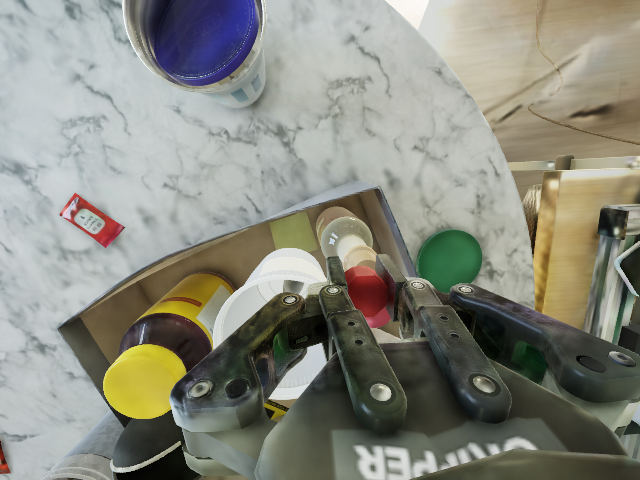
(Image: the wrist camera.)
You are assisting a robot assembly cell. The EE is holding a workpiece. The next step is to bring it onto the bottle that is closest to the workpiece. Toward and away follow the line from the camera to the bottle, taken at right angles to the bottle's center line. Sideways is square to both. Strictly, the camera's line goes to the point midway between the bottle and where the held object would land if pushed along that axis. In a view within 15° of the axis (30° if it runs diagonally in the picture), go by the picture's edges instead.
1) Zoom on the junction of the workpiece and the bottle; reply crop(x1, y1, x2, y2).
crop(310, 230, 410, 330)
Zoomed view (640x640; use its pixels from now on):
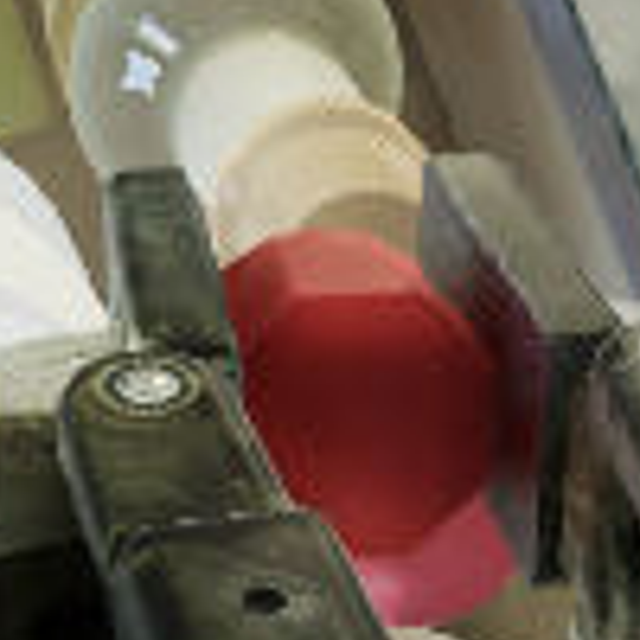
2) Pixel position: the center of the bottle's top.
(365, 271)
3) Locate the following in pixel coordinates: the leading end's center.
(318, 357)
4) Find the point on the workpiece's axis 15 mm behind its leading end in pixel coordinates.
(354, 431)
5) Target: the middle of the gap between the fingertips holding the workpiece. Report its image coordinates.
(294, 256)
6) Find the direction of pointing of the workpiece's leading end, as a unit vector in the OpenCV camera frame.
[-0.06, -0.23, 0.97]
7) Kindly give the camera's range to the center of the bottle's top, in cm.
19.2 cm
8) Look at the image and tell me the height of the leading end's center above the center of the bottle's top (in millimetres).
28.6 mm
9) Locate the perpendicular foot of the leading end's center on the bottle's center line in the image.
(438, 378)
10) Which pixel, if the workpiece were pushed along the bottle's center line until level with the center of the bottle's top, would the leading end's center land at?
(261, 253)
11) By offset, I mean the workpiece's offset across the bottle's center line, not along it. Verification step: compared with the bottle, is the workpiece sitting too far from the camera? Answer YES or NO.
NO
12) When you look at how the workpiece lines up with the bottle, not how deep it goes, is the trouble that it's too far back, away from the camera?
No
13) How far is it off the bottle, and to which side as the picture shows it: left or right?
8.0 mm to the left
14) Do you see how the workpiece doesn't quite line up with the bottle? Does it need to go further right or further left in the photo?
It needs to go further right.
